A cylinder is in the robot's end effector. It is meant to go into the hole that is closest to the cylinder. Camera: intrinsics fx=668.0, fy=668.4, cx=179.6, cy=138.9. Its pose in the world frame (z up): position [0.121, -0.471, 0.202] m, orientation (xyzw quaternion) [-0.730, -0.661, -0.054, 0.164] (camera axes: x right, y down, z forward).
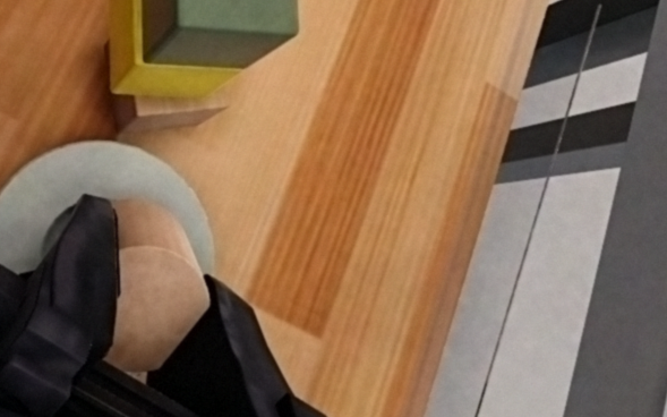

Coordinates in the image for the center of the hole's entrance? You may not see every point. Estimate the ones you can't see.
(101, 259)

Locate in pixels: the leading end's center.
(130, 253)

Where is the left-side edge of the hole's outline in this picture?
(39, 259)

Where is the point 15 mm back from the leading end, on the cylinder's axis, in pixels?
(135, 281)

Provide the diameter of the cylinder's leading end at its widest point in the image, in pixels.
117

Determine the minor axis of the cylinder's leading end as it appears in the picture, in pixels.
107

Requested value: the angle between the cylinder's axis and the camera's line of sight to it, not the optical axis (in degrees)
24.7

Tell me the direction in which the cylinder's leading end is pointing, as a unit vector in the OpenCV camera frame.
[-0.14, -0.25, 0.96]

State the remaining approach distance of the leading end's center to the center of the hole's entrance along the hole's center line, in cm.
Unclear when looking along the axis: about 0.00 to 1.30 cm. A side view would settle it.

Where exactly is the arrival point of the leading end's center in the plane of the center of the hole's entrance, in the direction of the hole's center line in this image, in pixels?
(122, 253)

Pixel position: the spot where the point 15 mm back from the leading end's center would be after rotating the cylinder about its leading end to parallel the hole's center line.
(146, 252)

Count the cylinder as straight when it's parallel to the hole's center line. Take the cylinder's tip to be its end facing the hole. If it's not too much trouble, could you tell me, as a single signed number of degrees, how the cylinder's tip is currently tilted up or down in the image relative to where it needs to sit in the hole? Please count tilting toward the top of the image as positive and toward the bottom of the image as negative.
+24.8°

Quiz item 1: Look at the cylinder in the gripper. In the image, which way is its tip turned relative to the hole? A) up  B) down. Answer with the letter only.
A

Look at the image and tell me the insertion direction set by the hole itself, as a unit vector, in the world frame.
[0.00, 0.00, -1.00]

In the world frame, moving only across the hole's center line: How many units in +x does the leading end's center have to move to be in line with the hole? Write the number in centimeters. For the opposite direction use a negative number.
0.07

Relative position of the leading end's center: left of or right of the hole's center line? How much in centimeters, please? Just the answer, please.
0.53 cm right

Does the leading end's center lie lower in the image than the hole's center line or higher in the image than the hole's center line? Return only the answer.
higher

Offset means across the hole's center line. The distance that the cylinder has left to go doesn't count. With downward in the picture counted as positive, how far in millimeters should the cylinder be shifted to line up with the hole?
+1.3 mm

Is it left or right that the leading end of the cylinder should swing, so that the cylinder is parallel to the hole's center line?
left

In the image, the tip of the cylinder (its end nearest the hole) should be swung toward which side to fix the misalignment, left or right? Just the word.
left

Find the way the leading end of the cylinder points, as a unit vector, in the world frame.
[-0.40, 0.19, -0.90]

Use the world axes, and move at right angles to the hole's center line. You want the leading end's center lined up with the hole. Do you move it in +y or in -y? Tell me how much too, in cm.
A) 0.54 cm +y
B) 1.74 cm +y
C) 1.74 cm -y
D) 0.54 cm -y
D
